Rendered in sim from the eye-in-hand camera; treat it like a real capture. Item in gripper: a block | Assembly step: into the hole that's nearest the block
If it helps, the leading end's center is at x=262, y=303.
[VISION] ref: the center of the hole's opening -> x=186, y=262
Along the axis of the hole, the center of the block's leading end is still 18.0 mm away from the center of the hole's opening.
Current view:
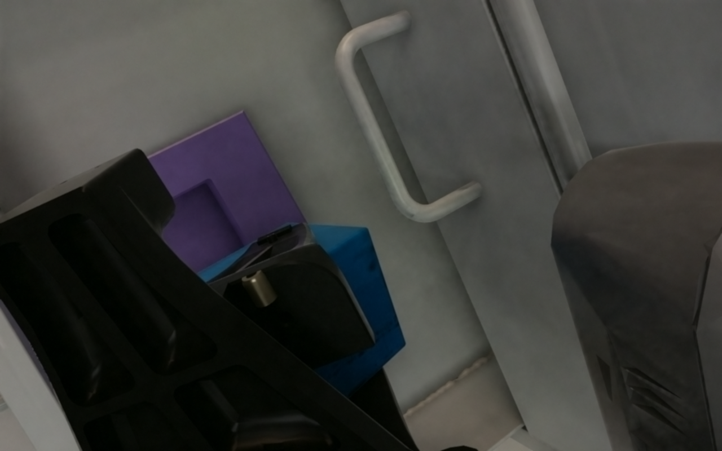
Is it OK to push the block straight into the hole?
Not yet. Tilt the block's rear end 20° left and 3° toward the top of the picture, pivoting on its leading end. Turn it 5° counterclockwise, as seen from its rear end. Shift the block 0.0271 m left and 0.0157 m toward the top of the picture. Then guide it straight in.
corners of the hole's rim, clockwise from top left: x=89, y=240, x=210, y=177, x=272, y=281, x=162, y=350
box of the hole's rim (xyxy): [89, 177, 272, 350]
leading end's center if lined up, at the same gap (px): x=188, y=264
